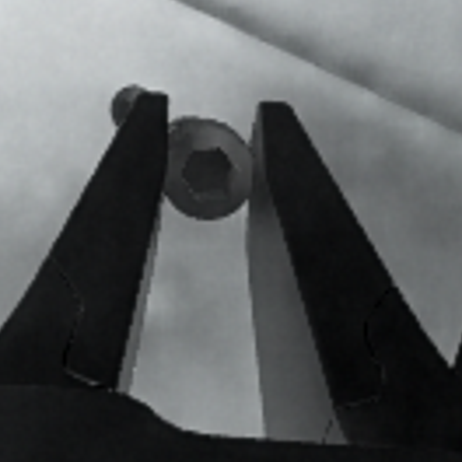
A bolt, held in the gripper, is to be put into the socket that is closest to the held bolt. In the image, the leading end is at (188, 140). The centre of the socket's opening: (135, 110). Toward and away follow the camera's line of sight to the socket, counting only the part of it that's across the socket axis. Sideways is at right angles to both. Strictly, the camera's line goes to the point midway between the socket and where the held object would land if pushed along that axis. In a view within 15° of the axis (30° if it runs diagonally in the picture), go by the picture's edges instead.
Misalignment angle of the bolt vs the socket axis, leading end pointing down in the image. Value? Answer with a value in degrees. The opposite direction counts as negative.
-9
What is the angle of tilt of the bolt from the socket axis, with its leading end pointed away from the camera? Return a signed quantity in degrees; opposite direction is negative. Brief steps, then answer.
Leading end at (188, 140)
20 mm back along its center line: (202, 163)
If it were straight, that would be at (230, 122)
The difference has a component of 40.6 px towards the camera
At about 6.79 px/mm, that's 40.6 / 6.79 = 6.0 mm
Its tail end leans asin(6.0 / 20) = 17° that way, so its leading end points away from the camera
Answer: 17
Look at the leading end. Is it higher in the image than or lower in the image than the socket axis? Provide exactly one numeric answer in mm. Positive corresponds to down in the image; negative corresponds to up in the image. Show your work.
Leading end at (188, 140), socket at (135, 110)
Gap along the axis ≈ 30.4 mm
Pushed straight in, it lands at (138, 161)
Its miss has a component of 47.4 px down in the image
Scale that way ≈ 5.49 px/mm
Offset = 47.4 / 5.49 = 8.6 mm
Answer: 8.6
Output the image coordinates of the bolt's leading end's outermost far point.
(212, 129)
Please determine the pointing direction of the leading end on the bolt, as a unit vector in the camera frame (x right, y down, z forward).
[-0.02, -0.15, 0.99]
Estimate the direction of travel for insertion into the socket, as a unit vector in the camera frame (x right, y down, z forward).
[-0.22, 0.13, 0.97]
